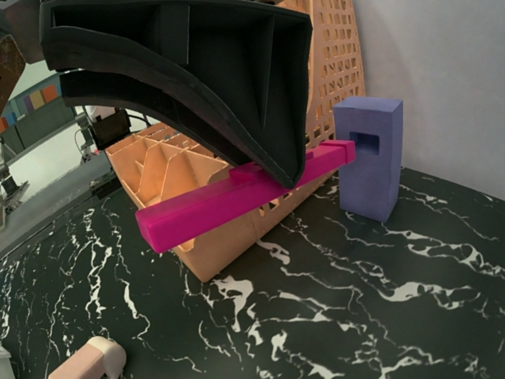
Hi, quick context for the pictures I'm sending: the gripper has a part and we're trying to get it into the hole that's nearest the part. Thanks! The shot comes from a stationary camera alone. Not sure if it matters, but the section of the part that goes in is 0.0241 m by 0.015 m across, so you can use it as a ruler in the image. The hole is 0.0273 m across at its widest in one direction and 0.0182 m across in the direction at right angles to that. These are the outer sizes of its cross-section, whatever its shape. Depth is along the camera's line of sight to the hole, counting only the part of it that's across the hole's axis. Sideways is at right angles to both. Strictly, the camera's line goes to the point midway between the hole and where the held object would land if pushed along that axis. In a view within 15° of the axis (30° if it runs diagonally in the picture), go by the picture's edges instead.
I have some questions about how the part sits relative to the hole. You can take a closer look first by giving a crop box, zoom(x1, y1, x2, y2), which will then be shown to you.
zoom(290, 80, 410, 200)
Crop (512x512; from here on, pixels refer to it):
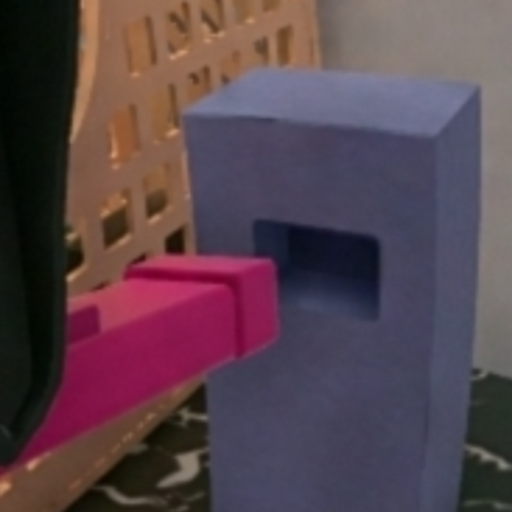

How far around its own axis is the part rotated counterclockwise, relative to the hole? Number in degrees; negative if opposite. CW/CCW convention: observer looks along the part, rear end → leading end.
6

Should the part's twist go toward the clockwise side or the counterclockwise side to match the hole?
clockwise
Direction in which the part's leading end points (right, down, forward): [0.74, -0.31, 0.59]

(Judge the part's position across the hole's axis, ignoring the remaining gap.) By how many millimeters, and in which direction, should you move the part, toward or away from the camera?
5.4 mm toward the camera
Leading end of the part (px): (221, 295)

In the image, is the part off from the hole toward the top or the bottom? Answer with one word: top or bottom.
top

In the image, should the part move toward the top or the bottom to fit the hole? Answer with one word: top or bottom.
bottom
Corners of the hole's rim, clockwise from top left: (251, 217), (379, 236), (379, 323), (256, 300)
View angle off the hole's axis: 32 deg

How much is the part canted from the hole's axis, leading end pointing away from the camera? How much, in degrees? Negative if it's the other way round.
9

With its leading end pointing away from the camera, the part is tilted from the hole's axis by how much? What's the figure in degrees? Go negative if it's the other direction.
9
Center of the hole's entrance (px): (315, 269)

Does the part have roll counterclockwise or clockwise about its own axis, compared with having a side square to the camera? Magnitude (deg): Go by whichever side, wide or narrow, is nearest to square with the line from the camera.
Clockwise, 22 deg
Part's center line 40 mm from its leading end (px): (101, 344)
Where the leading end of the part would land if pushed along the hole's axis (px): (268, 251)

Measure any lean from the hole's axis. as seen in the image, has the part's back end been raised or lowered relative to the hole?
it's been raised.
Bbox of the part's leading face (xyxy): [164, 253, 280, 341]
